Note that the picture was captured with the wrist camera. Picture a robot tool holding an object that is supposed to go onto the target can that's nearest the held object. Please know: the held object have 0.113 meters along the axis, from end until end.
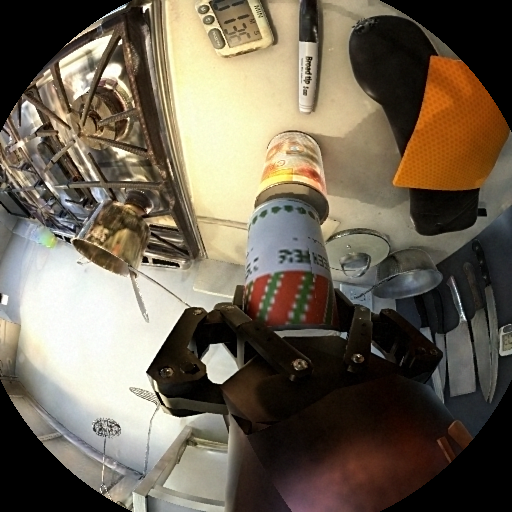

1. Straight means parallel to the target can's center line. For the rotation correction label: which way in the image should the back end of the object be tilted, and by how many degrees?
Left, 8°
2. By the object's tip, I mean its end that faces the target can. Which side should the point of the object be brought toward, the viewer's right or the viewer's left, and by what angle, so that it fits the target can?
The viewer's right, 8°
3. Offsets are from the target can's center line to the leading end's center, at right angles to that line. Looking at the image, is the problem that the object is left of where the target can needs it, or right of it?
It's left of it.
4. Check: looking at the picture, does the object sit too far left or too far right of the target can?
Too far left
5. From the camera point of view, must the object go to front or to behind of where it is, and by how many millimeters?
To front, 14.3 mm
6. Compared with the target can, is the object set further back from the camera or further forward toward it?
Further back
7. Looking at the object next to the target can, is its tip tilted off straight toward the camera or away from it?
Its tip is tilted off away from the camera.
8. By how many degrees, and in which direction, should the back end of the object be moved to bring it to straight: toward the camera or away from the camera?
6°, away from the camera
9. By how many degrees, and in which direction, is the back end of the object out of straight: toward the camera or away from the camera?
6°, toward the camera
